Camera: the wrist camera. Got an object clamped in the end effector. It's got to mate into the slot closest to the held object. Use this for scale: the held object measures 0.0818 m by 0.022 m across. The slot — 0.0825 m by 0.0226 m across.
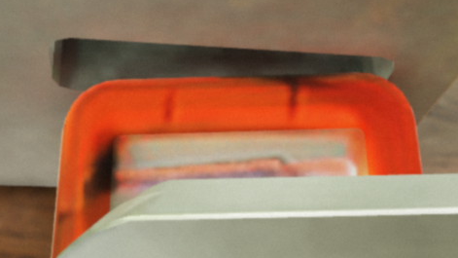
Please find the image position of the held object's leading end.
[237, 90]
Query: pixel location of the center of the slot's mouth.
[224, 73]
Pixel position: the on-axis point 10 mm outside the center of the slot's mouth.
[225, 109]
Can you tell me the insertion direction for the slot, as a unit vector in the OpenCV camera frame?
[-0.04, -0.91, 0.42]
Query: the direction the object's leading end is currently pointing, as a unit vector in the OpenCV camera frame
[-0.02, -0.91, 0.41]
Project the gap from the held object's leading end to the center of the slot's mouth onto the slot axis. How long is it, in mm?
2.9 mm
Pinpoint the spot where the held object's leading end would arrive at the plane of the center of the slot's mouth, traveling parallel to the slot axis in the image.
[237, 80]
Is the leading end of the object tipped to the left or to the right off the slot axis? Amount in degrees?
Right, 1.1°
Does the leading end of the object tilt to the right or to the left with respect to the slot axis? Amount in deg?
Right, 1.1°
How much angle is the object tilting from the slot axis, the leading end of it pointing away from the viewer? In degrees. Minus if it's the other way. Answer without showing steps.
-0.8
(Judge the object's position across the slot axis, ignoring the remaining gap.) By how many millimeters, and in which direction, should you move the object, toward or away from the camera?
3.3 mm toward the camera
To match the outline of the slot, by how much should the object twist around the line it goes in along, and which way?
Clockwise, 11.0°.
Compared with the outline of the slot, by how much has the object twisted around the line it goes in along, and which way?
Anticlockwise, 11.0°.
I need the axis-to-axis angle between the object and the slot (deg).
1.4°
